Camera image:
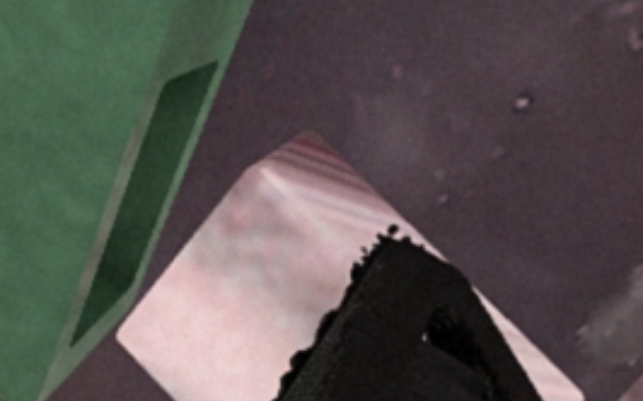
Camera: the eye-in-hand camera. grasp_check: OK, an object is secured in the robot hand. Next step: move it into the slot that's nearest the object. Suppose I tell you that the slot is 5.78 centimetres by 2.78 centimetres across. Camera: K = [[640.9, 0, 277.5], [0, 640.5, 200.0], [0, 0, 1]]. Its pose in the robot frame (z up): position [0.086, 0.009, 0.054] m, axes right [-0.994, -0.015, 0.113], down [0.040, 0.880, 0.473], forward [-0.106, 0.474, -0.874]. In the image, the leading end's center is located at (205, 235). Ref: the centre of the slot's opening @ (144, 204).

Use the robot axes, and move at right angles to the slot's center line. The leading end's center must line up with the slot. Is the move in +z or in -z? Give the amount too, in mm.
-z, 0.6 mm
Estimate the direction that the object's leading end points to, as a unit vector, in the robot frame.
[0.67, -0.57, -0.48]
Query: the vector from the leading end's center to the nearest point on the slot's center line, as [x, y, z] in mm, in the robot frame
[-0.1, 0.4, -0.6]
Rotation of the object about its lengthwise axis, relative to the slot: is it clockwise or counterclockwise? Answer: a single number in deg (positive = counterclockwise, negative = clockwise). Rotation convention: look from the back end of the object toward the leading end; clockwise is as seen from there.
11
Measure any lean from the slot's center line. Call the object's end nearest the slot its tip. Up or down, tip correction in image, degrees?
Down 18°
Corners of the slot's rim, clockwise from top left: (164, 81), (220, 59), (131, 287), (67, 352)
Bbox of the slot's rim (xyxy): [67, 59, 220, 352]
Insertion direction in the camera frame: [-0.89, -0.45, 0.06]
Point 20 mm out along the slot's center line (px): (235, 251)
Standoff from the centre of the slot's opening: 13.6 mm
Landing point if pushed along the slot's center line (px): (143, 203)
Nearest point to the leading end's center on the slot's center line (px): (206, 236)
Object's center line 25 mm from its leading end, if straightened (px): (322, 296)
